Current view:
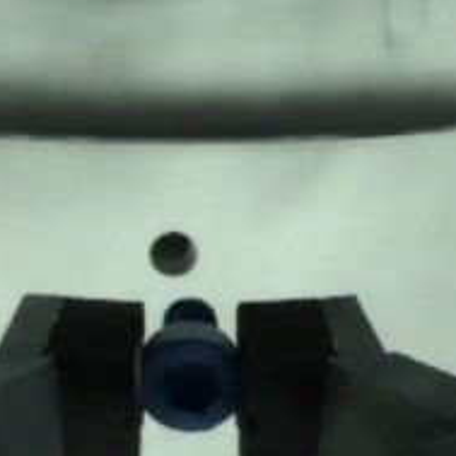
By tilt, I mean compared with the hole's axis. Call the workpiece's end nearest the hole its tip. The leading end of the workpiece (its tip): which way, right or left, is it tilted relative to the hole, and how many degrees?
Right, 6°

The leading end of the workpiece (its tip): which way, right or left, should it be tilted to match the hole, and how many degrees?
Left, 6°

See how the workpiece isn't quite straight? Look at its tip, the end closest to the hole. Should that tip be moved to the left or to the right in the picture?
Left

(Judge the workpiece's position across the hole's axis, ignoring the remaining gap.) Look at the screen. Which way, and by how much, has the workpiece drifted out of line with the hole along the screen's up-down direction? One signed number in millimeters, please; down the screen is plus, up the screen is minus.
+4 mm

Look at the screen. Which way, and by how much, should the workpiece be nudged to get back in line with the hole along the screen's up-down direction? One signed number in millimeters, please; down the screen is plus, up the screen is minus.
-4 mm
